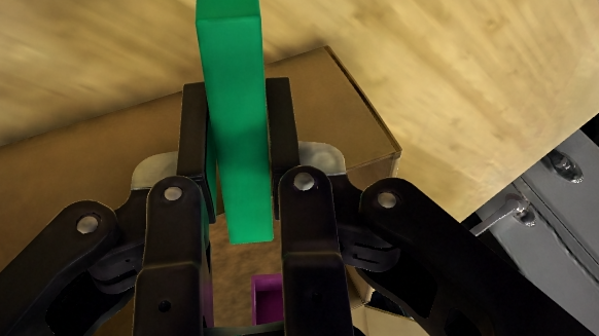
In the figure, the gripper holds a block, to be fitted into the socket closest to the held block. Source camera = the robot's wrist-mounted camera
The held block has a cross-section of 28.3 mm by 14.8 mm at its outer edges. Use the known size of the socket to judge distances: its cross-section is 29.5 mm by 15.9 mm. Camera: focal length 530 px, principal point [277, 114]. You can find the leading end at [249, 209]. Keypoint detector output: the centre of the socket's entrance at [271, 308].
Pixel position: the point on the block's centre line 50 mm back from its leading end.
[239, 107]
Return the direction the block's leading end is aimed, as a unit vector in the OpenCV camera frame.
[0.03, 0.72, 0.69]
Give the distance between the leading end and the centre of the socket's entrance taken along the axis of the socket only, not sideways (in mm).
82.3 mm
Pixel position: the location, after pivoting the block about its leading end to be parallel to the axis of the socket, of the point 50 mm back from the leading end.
[239, 114]
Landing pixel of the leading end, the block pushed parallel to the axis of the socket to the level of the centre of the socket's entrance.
[260, 305]
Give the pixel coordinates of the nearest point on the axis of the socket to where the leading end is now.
[264, 212]
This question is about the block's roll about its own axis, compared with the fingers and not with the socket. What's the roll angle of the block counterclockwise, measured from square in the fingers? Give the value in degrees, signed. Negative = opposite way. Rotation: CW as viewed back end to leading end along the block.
1
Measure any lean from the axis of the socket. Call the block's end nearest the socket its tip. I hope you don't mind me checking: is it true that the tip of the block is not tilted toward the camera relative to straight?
No
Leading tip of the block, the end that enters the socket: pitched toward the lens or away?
Toward the lens
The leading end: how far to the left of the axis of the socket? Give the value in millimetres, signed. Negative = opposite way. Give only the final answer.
5.2
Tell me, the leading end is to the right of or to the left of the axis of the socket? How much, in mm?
Left, 5.2 mm
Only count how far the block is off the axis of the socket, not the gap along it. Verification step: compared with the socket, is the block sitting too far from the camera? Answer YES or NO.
YES
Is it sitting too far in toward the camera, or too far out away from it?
Too far out away from it
